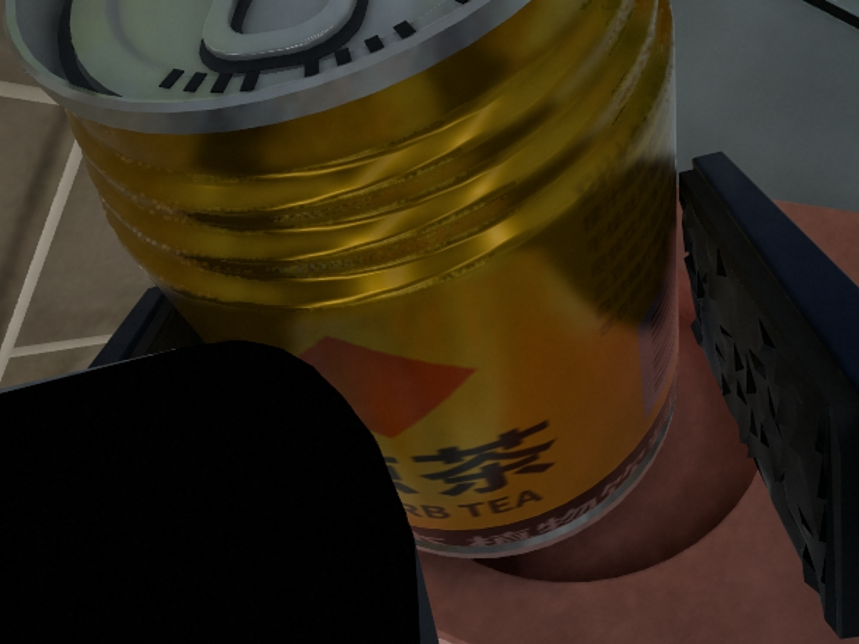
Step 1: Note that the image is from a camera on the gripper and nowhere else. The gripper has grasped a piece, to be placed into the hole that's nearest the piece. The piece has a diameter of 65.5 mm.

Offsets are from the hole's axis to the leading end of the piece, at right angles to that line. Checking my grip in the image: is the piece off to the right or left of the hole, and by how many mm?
Left, 12.8 mm

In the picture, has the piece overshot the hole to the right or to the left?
It has overshot to the left.

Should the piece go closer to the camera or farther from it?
Closer

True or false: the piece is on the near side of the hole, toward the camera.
False

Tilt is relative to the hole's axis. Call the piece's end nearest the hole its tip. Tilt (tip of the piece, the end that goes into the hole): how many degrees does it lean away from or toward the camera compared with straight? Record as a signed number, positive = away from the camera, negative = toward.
2°

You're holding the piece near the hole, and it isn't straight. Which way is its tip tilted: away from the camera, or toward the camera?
away
